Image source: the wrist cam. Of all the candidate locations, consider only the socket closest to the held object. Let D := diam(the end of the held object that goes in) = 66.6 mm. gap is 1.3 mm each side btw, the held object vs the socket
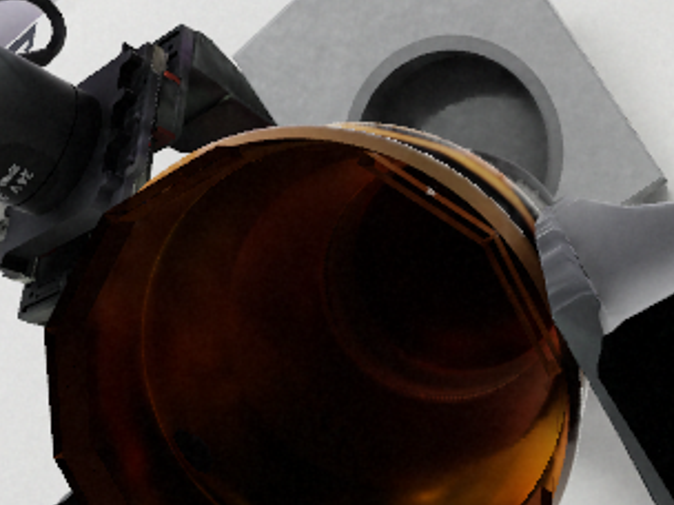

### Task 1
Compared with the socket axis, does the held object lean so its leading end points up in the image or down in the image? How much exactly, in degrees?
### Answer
0°
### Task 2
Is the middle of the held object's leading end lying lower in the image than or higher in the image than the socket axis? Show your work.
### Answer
Leading end at (463, 261), socket at (448, 155)
Gap along the axis ≈ 31.5 mm
Pushed straight in, it lands at (486, 246)
Its miss has a component of 98.6 px down in the image
Scale that way ≈ 2.89 px/mm
Offset = 98.6 / 2.89 = 34.1 mm
=> Lower
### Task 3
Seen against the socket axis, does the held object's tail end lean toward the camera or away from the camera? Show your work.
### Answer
Leading end at (463, 261)
50 mm back along its center line: (434, 287)
If it were straight, that would be at (410, 294)
The difference has a component of 24.1 px toward the camera
At about 3.96 px/mm, that's 24.1 / 3.96 = 6.1 mm
Its tail end leans asin(6.1 / 50) = 7° that way, so its leading end points away from the camera
=> Toward
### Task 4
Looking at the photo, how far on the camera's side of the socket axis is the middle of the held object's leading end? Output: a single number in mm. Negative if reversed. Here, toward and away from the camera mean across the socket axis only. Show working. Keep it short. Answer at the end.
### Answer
Leading end at (463, 261), socket at (448, 155)
Gap along the axis ≈ 31.5 mm
Pushed straight in, it lands at (486, 246)
Its miss has a component of 9.3 px toward the camera
Scale that way ≈ 2.78 px/mm
Offset = 9.3 / 2.78 = 3.3 mm
=> 3.3
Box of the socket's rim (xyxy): [355, 50, 548, 254]
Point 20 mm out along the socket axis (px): (431, 156)
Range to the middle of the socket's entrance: 24.2 cm
